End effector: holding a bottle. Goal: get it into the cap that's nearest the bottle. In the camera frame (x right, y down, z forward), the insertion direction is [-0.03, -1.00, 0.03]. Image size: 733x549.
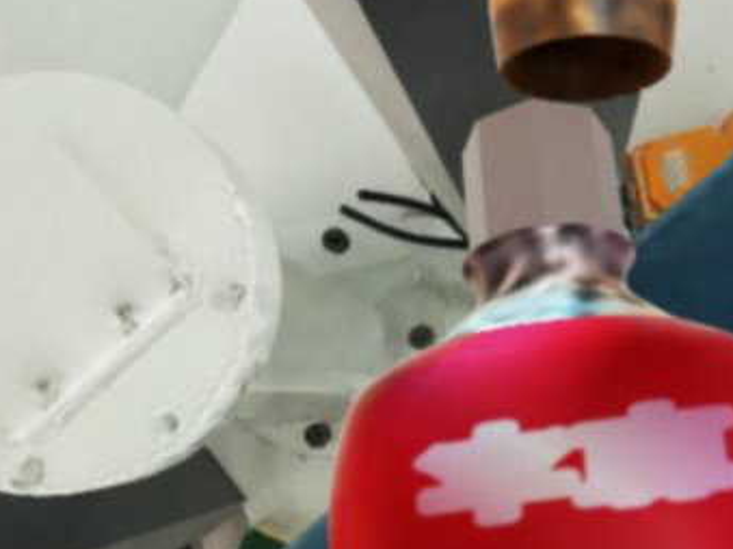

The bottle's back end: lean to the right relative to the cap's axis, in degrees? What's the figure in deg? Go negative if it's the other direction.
4

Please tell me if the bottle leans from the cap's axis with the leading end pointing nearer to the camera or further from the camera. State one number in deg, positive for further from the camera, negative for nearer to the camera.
17

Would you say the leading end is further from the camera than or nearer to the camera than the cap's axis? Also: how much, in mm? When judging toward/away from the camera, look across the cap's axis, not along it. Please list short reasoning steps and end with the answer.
Leading end at (536, 145), cap at (585, 71)
Gap along the axis ≈ 10.1 mm
Pushed straight in, it lands at (534, 85)
Its miss has a component of 12.7 px further from the camera
Scale that way ≈ 2.34 px/mm
Offset = 12.7 / 2.34 = 5.4 mm
=> further, 5.4 mm
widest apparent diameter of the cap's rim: 164 px
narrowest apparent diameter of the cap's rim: 64 px
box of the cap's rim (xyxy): [504, 35, 667, 100]
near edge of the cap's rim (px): (587, 35)
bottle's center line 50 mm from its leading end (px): (566, 435)
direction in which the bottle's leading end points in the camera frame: [-0.09, -0.94, 0.33]
